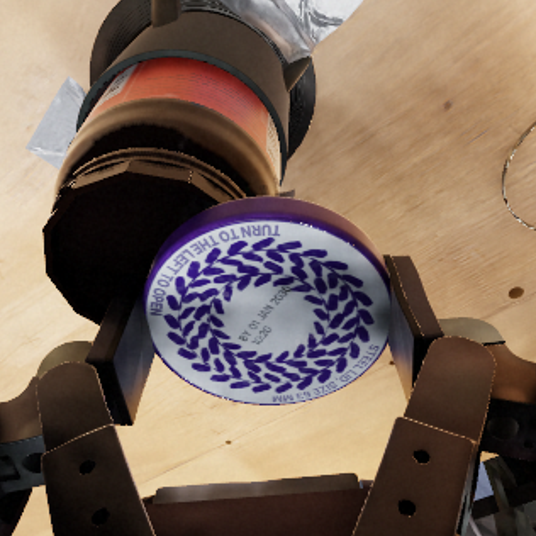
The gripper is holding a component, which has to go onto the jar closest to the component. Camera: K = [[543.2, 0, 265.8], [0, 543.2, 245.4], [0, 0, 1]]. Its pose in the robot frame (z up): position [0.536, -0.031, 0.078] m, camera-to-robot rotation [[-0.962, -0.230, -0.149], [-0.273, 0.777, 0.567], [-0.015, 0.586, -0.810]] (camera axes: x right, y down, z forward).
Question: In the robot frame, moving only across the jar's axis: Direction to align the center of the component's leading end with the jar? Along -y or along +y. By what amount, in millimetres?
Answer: 2.4 mm +y

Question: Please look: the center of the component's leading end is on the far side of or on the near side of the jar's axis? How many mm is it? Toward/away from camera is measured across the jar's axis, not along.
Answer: 0.8 mm to the far side

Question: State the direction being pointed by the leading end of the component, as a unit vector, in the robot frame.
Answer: [0.00, 0.02, -1.00]

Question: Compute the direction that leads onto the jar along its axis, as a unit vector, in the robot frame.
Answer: [0.00, 0.00, -1.00]

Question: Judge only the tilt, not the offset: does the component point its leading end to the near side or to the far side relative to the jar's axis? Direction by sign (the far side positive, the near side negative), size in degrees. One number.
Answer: 1

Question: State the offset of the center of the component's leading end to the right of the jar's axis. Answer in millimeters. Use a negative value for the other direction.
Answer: 33.0

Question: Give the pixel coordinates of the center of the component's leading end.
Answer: (268, 299)

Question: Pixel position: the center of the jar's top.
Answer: (151, 268)

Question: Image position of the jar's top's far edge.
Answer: (146, 342)

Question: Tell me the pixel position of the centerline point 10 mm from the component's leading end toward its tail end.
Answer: (268, 324)

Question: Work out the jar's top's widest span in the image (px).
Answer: 217

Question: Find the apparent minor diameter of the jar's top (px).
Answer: 165

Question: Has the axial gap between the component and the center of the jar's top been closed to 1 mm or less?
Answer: No

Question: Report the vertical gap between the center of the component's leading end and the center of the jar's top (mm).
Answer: 4.9

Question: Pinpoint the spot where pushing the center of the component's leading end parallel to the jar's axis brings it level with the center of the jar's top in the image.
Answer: (268, 287)

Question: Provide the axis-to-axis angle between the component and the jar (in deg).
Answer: 1
